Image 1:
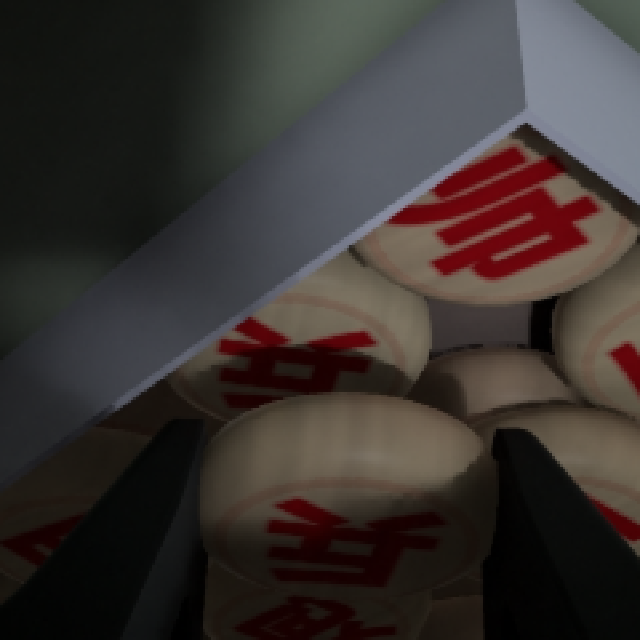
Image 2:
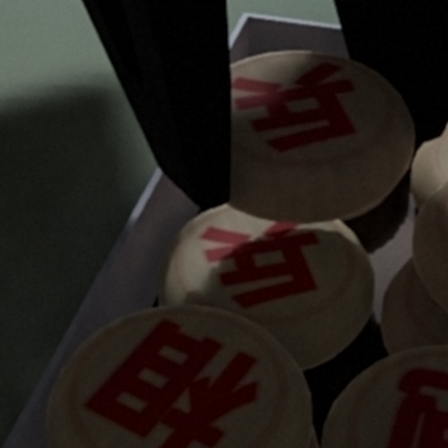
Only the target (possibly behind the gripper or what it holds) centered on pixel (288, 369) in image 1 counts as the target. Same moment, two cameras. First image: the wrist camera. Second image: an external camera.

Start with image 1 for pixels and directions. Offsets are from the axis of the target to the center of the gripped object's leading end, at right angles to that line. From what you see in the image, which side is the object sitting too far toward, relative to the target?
The right
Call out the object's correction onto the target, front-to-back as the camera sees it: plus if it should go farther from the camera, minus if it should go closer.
+2.6 mm
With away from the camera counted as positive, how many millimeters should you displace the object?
2.6 mm
